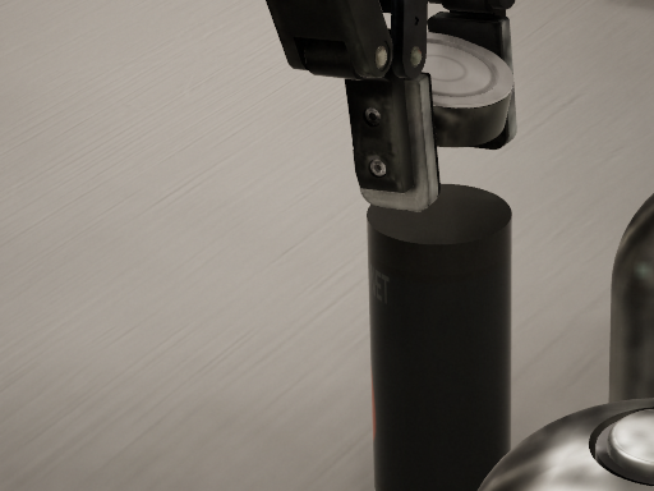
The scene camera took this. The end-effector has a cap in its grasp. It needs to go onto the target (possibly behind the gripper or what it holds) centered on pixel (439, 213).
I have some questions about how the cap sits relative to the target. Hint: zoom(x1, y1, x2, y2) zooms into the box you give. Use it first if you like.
zoom(260, 0, 590, 330)
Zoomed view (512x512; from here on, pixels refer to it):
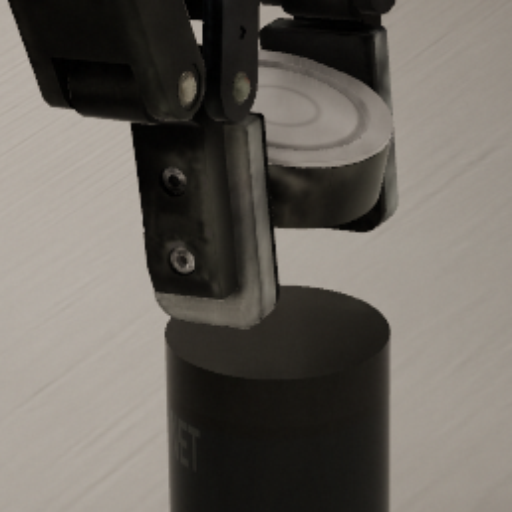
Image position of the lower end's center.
(266, 169)
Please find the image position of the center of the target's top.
(277, 330)
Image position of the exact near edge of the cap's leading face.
(264, 226)
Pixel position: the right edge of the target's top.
(391, 329)
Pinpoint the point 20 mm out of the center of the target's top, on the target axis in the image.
(276, 227)
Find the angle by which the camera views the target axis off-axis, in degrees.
65.2
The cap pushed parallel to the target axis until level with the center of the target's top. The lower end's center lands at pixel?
(268, 331)
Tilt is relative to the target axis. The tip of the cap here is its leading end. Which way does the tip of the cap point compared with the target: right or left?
Left
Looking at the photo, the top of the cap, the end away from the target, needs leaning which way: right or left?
left
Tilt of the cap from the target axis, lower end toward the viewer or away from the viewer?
away
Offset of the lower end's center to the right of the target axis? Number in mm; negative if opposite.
-1.7
